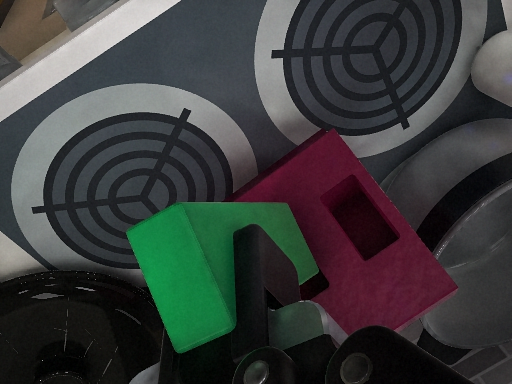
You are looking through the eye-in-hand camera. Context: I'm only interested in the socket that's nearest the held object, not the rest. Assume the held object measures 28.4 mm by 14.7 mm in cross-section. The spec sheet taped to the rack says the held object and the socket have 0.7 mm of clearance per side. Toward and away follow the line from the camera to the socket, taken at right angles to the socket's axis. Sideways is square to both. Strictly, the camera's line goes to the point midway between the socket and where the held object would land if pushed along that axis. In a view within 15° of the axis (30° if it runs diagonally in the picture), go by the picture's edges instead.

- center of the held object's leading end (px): (286, 244)
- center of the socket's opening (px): (291, 264)
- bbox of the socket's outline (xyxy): [253, 219, 331, 310]
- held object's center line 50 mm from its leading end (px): (241, 258)
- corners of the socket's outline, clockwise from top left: (253, 244), (287, 219), (331, 285), (294, 310)
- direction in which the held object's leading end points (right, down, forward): [0.31, 0.02, 0.95]
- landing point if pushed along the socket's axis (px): (289, 245)
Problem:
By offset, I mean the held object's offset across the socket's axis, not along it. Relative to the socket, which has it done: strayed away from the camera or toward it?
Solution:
away
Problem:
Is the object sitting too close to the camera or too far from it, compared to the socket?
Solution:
Too far
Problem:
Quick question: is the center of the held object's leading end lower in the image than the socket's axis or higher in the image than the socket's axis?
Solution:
higher
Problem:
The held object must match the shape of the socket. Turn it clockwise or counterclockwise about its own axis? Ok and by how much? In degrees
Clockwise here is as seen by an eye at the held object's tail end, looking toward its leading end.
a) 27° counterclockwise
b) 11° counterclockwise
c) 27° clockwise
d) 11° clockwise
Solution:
b
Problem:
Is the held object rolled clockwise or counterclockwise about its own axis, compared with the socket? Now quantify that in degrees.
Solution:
clockwise, 11°
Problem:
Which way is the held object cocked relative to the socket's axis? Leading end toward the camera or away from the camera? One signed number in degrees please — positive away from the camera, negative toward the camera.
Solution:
7
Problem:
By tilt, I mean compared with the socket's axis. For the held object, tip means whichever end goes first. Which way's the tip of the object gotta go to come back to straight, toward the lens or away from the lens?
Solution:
Toward
